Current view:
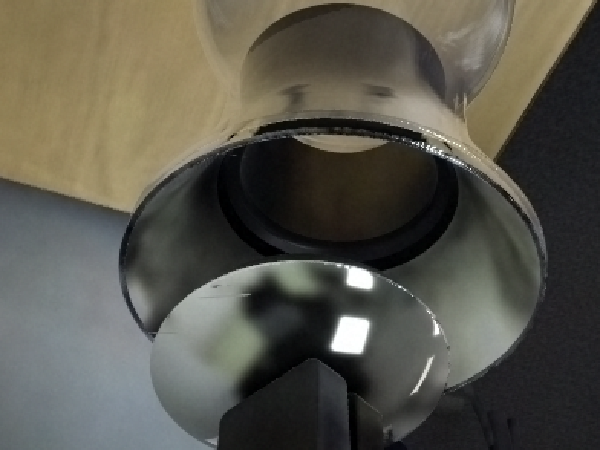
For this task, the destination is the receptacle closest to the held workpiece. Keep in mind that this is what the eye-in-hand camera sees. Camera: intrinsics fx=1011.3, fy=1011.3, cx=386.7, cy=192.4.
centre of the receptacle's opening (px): (335, 291)
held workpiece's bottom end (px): (302, 342)
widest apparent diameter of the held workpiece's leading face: 251 px
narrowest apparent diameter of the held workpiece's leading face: 176 px
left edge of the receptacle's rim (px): (129, 277)
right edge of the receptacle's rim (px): (536, 304)
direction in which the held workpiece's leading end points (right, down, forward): [-0.06, -0.61, 0.79]
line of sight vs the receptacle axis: 49 degrees
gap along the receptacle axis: 17.7 mm
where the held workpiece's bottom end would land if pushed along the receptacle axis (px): (308, 268)
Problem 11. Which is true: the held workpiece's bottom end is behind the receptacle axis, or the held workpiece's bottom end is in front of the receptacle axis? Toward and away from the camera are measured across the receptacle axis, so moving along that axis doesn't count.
in front
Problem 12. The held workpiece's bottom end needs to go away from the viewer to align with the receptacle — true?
yes
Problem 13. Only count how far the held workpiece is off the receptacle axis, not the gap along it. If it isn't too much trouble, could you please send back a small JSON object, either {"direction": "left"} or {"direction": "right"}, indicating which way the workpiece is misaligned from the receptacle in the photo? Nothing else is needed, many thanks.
{"direction": "left"}
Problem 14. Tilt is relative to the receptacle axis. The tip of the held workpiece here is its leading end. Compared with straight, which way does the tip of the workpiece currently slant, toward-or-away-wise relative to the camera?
Away from the camera
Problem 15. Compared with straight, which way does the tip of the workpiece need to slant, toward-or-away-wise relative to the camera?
Toward the camera
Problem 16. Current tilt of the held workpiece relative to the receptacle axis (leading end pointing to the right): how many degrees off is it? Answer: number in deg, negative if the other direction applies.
-3
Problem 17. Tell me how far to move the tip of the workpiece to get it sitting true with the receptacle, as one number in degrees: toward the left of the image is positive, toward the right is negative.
-3°
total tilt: 7 degrees
